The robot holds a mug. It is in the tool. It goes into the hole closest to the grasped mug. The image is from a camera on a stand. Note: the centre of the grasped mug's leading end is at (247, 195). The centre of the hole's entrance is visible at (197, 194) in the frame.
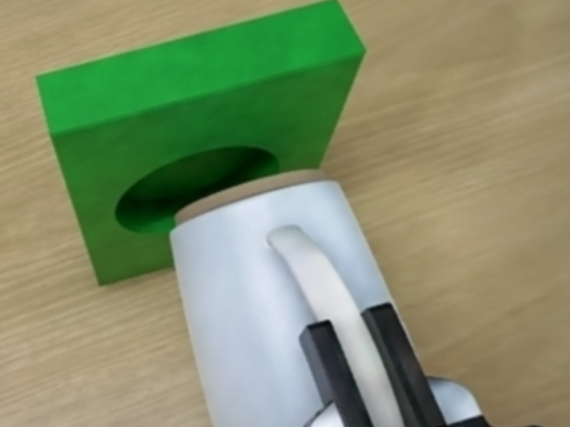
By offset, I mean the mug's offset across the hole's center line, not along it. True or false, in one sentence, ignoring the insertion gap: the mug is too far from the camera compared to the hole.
False, it is not too far from the camera.
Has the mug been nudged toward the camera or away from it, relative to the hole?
Toward it
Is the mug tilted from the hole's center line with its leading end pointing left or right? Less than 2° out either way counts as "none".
right
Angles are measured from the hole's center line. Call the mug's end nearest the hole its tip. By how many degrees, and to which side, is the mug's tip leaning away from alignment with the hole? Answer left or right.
3 degrees, right
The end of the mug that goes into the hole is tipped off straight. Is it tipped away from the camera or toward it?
toward
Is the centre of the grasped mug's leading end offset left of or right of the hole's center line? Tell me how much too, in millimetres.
right, 21.8 mm
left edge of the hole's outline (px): (118, 223)
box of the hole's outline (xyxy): [115, 146, 278, 233]
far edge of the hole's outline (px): (210, 222)
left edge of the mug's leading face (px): (174, 217)
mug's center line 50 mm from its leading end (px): (282, 301)
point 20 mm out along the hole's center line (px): (210, 230)
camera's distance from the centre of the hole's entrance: 32.8 cm
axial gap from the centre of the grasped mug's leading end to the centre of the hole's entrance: 13.4 mm
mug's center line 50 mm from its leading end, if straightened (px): (287, 296)
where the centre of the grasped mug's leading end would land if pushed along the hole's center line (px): (237, 171)
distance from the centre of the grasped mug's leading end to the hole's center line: 23.6 mm
